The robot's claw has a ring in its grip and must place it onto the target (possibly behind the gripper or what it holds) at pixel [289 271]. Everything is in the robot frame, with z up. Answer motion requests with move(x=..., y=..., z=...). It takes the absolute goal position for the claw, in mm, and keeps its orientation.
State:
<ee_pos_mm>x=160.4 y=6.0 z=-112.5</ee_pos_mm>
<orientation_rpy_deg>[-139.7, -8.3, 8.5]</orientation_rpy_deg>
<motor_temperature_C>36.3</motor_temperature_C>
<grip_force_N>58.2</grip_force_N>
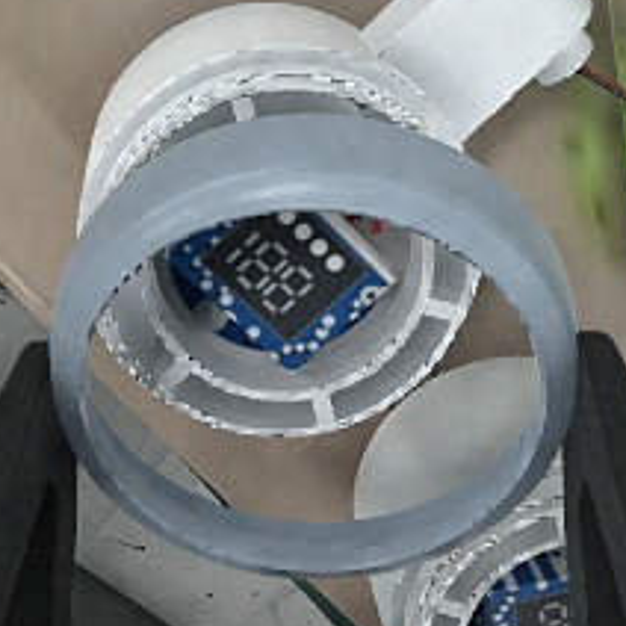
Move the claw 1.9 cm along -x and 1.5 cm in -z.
move(x=141.4, y=6.0, z=-127.5)
